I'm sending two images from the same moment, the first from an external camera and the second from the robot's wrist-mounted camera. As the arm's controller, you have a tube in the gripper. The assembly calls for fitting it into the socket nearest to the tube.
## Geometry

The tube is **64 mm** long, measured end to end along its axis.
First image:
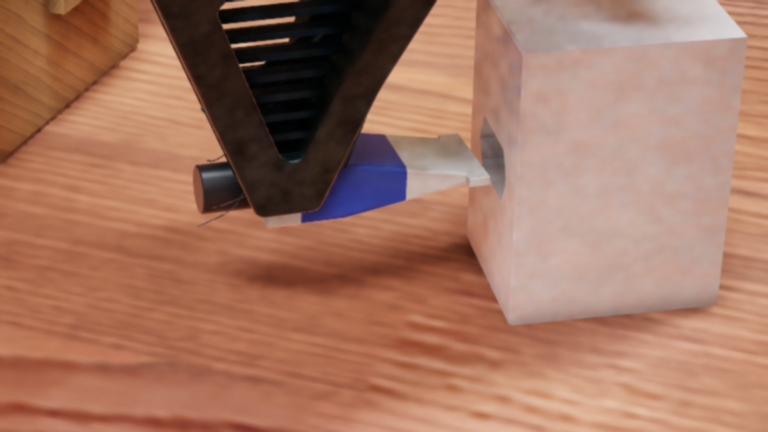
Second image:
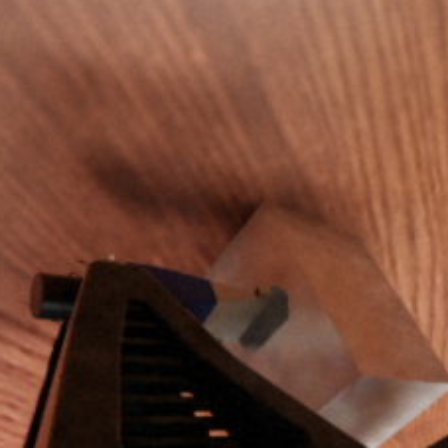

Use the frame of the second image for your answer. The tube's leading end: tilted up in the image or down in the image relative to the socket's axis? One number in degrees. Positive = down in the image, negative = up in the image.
-5
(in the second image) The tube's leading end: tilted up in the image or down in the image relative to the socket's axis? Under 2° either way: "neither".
Up
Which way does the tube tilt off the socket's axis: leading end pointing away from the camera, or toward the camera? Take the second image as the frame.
Toward
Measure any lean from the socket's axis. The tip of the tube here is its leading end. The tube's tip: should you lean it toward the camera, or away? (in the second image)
away
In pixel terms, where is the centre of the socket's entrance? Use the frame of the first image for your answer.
(492, 157)
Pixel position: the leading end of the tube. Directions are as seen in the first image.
(474, 158)
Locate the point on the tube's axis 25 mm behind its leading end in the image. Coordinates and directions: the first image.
(368, 170)
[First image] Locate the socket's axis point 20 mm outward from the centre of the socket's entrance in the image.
(406, 164)
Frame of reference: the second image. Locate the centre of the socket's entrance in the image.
(262, 320)
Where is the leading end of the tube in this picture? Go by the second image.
(252, 316)
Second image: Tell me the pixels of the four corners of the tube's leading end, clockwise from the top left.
(271, 288), (274, 294), (235, 343), (232, 337)
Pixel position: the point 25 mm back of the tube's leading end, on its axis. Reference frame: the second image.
(178, 310)
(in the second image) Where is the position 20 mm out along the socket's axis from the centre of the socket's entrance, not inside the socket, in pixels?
(209, 309)
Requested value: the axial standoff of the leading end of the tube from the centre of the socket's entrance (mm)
4.3
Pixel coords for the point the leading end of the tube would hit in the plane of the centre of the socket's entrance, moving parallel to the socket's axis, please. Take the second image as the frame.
(263, 319)
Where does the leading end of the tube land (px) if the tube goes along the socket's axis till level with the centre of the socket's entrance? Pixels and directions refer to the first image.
(492, 157)
